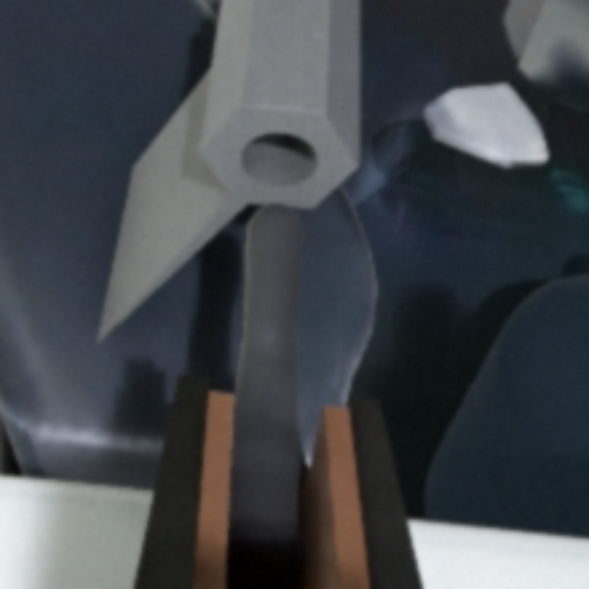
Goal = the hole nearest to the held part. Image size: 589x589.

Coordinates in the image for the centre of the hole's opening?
(279, 160)
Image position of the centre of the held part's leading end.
(276, 214)
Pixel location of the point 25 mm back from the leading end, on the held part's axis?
(269, 331)
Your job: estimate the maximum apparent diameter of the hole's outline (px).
77 px
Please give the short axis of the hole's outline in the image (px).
53 px
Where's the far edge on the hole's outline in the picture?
(277, 186)
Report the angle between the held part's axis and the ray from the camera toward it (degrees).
42 deg
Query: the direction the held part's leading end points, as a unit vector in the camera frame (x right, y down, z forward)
[0.03, -0.62, 0.78]
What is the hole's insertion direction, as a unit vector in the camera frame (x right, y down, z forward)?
[0.05, -0.71, 0.70]
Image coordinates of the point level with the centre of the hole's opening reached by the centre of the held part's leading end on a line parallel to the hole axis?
(280, 160)
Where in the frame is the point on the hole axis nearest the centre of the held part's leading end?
(275, 214)
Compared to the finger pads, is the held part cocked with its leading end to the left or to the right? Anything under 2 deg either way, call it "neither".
neither
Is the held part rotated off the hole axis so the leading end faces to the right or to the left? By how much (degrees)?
left, 1 deg
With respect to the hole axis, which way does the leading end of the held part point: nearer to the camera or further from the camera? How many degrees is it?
further, 7 deg
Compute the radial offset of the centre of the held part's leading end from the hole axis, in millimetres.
0.2 mm
